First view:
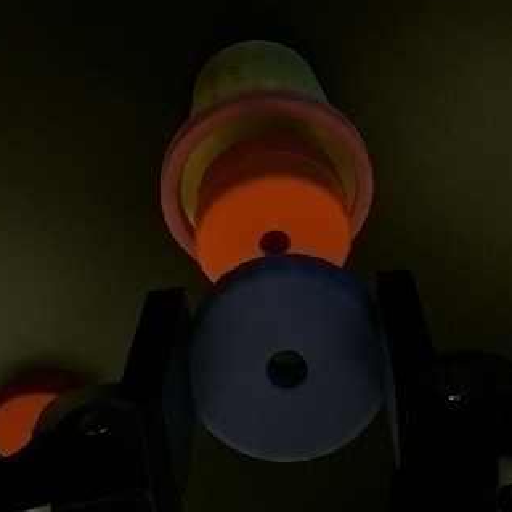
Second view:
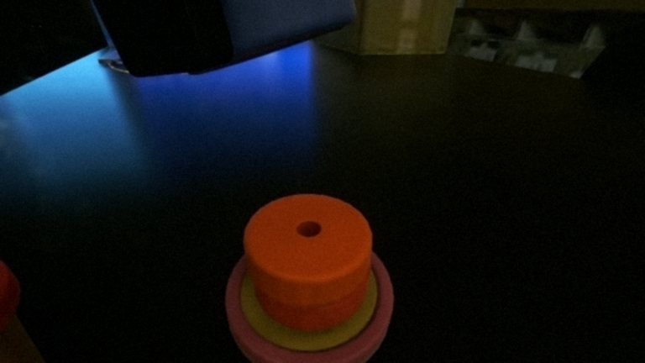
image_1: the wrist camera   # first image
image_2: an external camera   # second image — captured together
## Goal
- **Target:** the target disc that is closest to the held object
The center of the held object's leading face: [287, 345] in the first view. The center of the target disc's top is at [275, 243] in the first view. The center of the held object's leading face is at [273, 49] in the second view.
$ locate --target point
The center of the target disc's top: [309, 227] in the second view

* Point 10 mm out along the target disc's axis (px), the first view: [279, 268]
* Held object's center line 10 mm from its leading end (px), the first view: [287, 367]
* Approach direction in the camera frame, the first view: [-0.15, -0.53, 0.83]
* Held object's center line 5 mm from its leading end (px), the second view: [265, 23]
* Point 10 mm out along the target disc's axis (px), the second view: [309, 199]
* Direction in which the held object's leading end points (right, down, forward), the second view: [0.29, 0.86, 0.41]
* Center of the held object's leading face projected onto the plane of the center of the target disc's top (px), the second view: [282, 219]
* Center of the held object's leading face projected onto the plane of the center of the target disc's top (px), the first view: [267, 212]

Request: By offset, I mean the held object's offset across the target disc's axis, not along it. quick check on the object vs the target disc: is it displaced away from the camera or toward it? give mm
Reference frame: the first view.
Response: toward the camera, 9.0 mm

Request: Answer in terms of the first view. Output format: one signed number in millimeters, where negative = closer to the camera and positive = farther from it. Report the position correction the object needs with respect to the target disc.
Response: 9.0

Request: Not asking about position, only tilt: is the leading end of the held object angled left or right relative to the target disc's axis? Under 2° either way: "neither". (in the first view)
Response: Right

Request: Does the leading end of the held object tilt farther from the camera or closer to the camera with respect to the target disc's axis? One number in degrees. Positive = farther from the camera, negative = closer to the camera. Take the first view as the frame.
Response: 19

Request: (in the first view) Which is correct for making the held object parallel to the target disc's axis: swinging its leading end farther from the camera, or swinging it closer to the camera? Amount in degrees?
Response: 19° closer
